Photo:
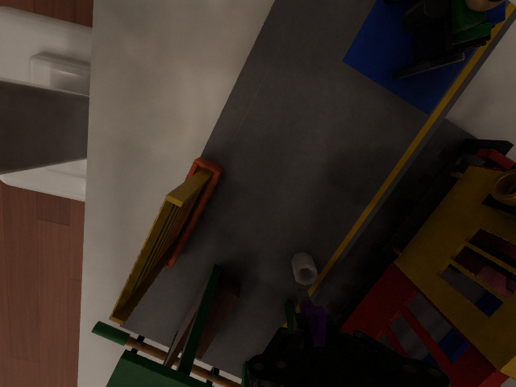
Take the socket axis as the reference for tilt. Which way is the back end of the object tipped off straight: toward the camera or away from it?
The back end is tipped toward the camera.

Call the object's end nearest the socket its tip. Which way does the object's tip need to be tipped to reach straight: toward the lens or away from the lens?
Toward the lens, by 7°.

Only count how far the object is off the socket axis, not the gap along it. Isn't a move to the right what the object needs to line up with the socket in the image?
Yes

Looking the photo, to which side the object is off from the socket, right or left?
Left

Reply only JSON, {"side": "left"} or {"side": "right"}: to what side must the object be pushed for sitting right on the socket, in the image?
{"side": "right"}

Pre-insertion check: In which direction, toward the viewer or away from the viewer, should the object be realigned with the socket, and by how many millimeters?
Toward the viewer, 3.2 mm

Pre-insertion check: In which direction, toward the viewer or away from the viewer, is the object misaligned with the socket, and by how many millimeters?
Away from the viewer, 3.2 mm

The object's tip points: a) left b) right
a

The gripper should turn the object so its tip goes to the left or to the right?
So the tip goes to the right.
